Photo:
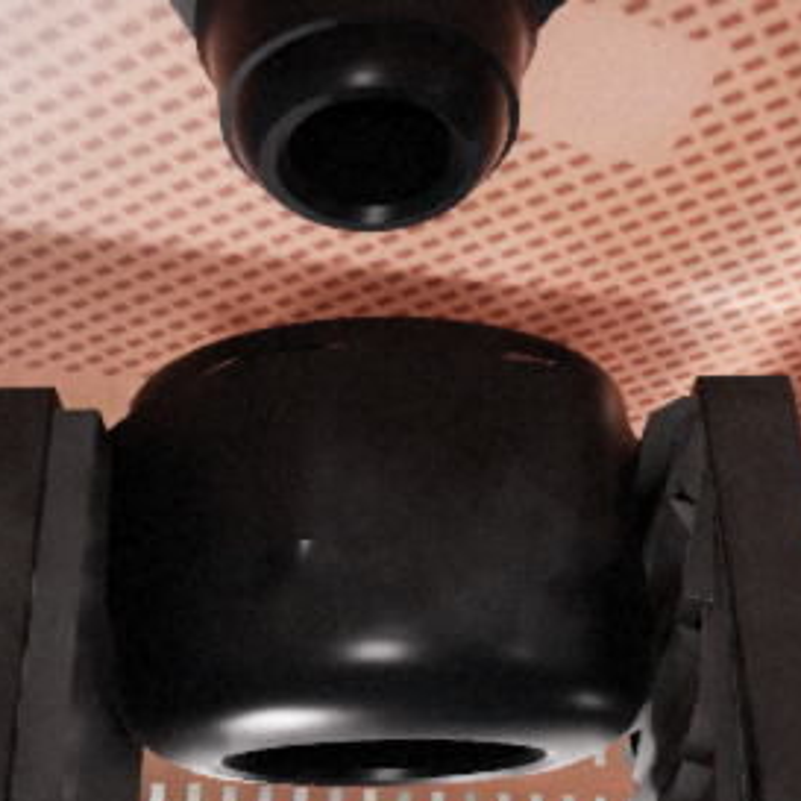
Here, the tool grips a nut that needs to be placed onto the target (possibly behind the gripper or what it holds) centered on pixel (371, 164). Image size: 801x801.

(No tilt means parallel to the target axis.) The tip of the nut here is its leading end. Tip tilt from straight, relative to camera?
9° toward the camera.
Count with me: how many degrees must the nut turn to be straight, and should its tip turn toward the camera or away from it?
9 degrees, away from the camera.
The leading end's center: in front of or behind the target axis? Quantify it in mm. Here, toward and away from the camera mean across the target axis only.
3.5 mm in front
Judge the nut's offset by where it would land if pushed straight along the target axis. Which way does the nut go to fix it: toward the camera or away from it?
Away from the camera, 3.5 mm.
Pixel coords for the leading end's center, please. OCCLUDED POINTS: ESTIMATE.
[378, 417]
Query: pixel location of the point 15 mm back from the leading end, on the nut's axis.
[382, 606]
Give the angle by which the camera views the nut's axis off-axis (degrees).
69
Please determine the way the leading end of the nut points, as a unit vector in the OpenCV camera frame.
[-0.03, -0.94, 0.35]
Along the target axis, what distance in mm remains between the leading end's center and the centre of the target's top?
28.1 mm
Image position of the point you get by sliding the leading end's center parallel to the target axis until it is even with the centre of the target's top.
[368, 138]
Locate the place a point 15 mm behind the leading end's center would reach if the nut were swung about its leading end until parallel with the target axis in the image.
[384, 596]
